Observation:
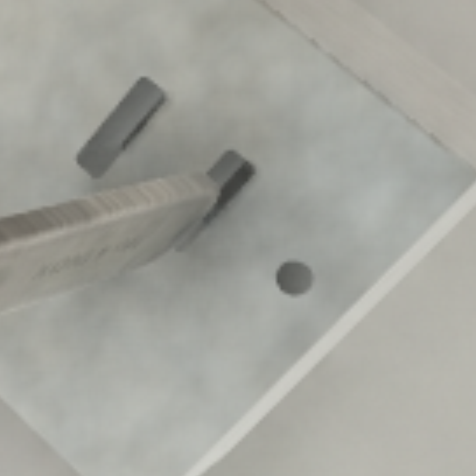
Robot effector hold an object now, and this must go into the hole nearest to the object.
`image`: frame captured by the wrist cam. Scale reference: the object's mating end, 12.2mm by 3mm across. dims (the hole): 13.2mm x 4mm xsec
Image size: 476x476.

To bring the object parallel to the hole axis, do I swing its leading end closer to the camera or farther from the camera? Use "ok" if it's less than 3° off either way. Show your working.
Leading end at (191, 212)
30 mm back along its center line: (66, 248)
If it were straight, that would be at (96, 248)
The difference has a component of 27.5 px farther from the camera
At about 9.96 px/mm, that's 27.5 / 9.96 = 2.8 mm
Its back end leans asin(2.8 / 30) = 5° that way, so its leading end points closer to the camera
=> farther

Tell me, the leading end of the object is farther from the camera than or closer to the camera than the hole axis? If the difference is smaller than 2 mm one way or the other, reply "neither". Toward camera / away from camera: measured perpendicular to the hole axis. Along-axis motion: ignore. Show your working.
Leading end at (191, 212), hole at (205, 201)
Gap along the axis ≈ 7.5 mm
Pushed straight in, it lands at (211, 205)
Its miss has a component of 4.7 px closer to the camera
Scale that way ≈ 8.84 px/mm
Offset = 4.7 / 8.84 = 0.5 mm
=> neither

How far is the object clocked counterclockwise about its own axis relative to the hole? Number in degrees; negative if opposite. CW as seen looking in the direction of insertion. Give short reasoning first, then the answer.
Across its leading end, its midline runs from (181, 203) to (201, 221)
Matched to the hole, that would run from (181, 203) to (201, 221)
So it's rolled about 0°
=> 0
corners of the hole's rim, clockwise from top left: (230, 146), (258, 169), (180, 255), (154, 231)
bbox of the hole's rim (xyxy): [154, 146, 258, 255]
